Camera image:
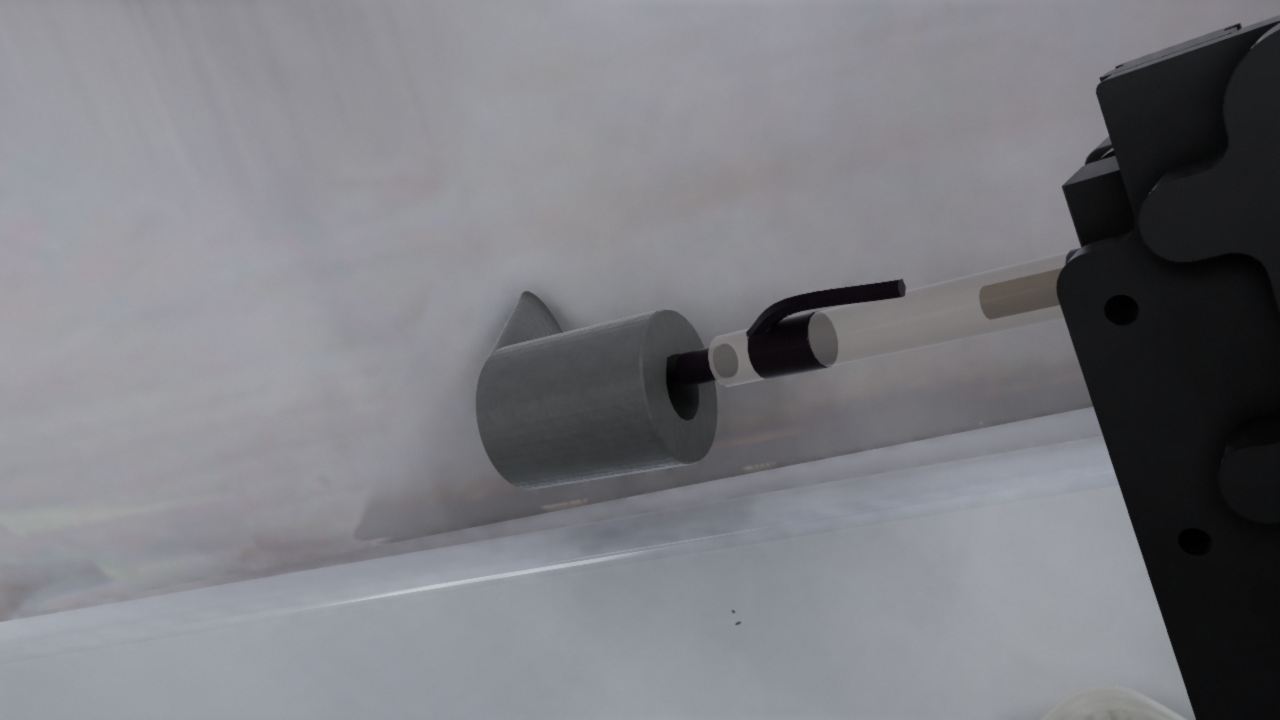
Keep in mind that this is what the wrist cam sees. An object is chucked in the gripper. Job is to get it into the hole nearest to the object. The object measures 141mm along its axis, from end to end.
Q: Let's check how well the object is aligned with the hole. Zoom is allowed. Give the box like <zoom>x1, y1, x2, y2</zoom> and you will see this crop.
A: <zoom>580, 200, 880, 500</zoom>
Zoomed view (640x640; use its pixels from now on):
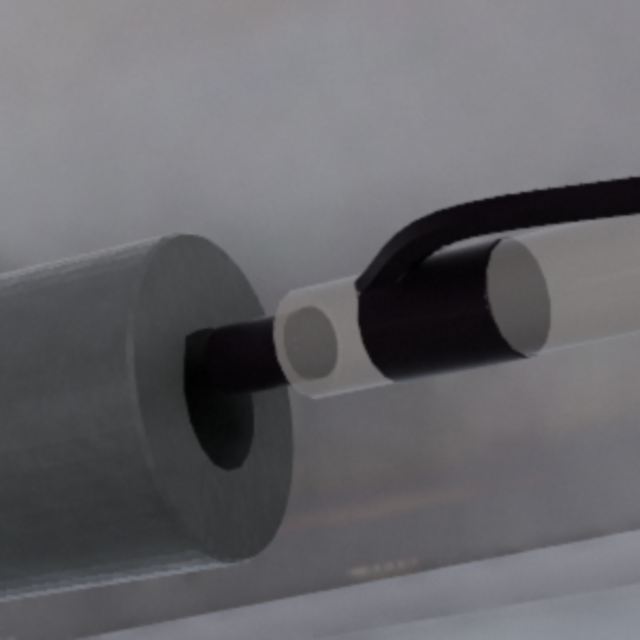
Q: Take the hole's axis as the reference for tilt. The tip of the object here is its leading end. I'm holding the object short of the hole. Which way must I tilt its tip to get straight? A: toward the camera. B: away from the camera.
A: A
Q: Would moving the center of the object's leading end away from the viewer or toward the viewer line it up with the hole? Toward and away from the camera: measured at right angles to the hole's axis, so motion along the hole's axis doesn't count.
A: Away
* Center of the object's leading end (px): (226,361)
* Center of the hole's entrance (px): (218,395)
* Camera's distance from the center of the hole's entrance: 23.2 cm
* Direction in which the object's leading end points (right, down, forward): [-0.75, 0.18, 0.64]
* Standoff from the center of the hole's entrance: 0.33 cm
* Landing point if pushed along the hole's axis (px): (197,367)
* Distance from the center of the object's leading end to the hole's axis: 0.45 cm
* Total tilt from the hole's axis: 11°
